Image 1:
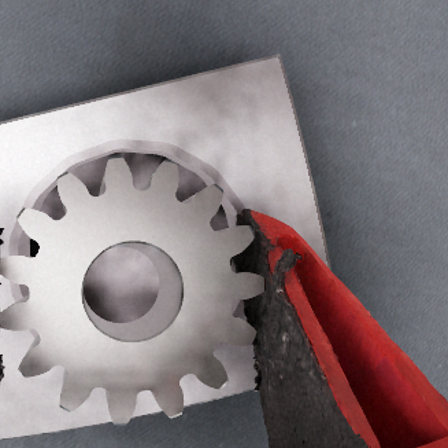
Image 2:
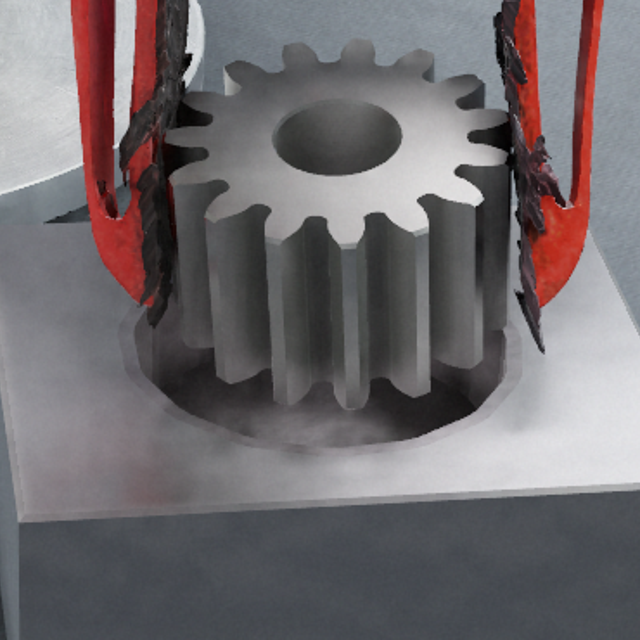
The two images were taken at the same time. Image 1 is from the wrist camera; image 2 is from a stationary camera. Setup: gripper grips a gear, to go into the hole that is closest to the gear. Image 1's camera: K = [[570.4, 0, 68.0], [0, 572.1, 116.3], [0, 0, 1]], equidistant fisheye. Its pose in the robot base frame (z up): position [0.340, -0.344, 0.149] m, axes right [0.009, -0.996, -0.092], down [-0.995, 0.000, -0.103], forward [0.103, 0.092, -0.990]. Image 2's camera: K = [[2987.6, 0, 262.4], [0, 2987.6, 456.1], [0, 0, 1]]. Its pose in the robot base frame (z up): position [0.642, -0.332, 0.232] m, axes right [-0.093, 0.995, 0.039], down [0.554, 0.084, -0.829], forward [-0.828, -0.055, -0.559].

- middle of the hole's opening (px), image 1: [132, 264]
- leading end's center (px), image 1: [121, 285]
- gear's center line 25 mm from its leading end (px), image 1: [132, 291]
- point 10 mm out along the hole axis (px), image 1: [133, 273]
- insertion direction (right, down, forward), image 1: [0.09, 0.10, 0.99]
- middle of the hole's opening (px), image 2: [321, 343]
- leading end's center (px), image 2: [342, 300]
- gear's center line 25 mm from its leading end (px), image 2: [337, 139]
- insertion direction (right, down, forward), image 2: [-0.04, 0.83, 0.56]
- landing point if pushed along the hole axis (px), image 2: [340, 330]
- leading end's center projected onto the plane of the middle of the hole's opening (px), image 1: [121, 281]

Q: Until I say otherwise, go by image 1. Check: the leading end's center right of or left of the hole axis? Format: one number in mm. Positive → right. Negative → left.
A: -2.3

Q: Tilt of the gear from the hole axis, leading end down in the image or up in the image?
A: down

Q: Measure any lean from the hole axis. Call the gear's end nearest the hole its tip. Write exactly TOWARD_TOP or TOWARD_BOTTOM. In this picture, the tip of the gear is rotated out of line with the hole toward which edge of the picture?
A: TOWARD_BOTTOM

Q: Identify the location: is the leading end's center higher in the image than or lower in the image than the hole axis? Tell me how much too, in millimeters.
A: lower, 3.4 mm

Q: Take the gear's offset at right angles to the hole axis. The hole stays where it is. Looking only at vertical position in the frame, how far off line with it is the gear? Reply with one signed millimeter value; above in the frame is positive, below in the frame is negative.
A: -3.4 mm
